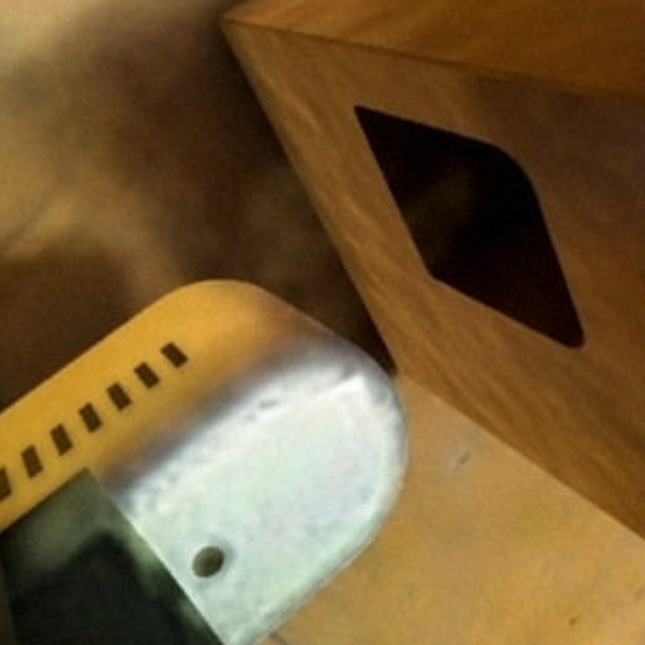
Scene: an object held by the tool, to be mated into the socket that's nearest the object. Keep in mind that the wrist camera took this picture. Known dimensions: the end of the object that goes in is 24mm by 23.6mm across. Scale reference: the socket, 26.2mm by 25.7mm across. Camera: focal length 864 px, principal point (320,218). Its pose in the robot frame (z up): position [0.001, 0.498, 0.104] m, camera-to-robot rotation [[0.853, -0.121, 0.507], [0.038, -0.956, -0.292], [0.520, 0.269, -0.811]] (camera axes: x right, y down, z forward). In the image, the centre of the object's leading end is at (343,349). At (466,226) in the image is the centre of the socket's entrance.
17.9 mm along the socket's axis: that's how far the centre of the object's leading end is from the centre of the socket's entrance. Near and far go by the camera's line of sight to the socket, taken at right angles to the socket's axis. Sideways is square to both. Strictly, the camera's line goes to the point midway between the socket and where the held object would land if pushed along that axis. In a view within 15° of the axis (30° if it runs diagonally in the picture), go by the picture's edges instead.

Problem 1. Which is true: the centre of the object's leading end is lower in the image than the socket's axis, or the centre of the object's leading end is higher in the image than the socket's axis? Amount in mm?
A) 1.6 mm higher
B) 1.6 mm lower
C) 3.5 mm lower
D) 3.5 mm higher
B
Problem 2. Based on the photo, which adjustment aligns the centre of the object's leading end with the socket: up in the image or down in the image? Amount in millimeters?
up, 1.6 mm
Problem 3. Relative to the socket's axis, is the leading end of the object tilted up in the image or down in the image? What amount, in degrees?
down, 1.0 degrees
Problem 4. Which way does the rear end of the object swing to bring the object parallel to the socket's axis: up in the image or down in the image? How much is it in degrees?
down, 1.0 degrees
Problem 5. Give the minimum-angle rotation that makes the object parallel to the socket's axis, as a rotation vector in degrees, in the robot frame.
[-1, 1, 0]
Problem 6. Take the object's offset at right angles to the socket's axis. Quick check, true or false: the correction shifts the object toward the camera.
True
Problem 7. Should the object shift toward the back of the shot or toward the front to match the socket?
Toward the front
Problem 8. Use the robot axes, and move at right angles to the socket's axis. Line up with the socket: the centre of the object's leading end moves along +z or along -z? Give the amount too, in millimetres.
+z, 0.4 mm
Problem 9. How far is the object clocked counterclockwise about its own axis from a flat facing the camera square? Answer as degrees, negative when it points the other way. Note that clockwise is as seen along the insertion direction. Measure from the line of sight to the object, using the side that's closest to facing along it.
-31.4
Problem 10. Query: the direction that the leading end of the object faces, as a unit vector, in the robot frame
[0.87, 0.50, 0.02]
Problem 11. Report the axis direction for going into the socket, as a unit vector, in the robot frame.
[0.86, 0.50, 0.00]
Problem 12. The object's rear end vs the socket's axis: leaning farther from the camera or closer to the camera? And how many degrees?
farther, 0.5 degrees
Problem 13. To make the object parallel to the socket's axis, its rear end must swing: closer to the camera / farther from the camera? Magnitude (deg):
closer, 0.5 degrees
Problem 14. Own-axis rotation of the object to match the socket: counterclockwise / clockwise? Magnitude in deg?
clockwise, 8.3 degrees
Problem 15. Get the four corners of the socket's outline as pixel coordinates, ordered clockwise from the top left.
(349,102), (521,152), (594,361), (428,276)
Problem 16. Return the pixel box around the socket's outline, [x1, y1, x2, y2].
[349, 102, 594, 361]
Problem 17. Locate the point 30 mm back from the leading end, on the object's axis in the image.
(87,556)
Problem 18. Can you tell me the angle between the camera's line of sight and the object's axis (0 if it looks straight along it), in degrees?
77.8 degrees
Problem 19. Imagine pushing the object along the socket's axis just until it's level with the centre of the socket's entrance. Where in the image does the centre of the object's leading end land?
(470,242)
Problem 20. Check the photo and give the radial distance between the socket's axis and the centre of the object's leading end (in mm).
2.4 mm
